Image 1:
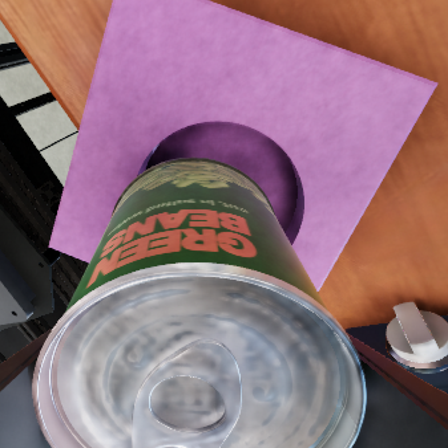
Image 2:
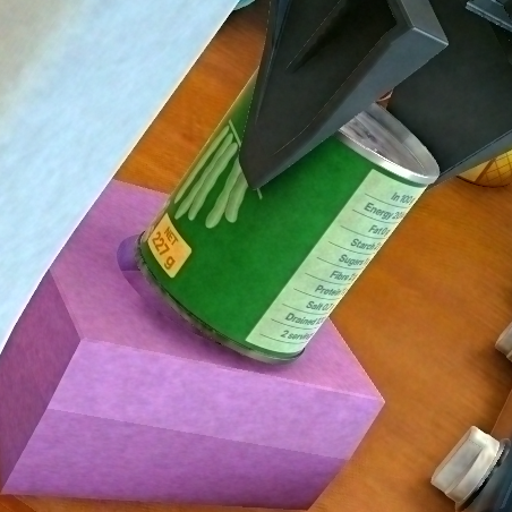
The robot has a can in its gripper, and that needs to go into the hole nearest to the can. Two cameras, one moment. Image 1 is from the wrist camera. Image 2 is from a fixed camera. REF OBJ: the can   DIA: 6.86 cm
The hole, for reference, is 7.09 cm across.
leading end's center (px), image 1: (192, 237)
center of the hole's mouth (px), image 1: (215, 207)
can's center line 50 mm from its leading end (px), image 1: (194, 317)
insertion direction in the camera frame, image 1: [0.15, -0.28, 0.95]
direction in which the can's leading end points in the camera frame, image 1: [0.04, -0.35, 0.94]
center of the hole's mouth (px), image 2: (209, 291)
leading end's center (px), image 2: (218, 298)
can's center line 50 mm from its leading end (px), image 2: (302, 183)
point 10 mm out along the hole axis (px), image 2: (221, 268)
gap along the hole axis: 5.8 mm
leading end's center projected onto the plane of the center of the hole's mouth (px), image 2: (211, 311)
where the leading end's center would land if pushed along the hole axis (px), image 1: (193, 231)

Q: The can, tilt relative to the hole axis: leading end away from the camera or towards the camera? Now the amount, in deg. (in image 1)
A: towards, 2°

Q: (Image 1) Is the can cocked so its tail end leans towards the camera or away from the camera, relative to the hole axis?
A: away

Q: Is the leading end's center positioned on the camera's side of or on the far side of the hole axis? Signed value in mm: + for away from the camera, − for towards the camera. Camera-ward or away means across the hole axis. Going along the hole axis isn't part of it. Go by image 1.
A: 12.9

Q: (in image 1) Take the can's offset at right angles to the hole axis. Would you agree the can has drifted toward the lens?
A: No

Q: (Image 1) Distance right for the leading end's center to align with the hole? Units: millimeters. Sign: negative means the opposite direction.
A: 6.8

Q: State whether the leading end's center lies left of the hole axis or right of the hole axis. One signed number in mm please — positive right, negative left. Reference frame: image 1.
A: -6.8

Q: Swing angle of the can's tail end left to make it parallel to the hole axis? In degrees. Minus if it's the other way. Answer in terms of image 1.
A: 7

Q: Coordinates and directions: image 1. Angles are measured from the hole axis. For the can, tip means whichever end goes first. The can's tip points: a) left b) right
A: a

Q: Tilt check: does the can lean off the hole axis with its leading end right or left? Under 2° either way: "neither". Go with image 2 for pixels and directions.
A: left
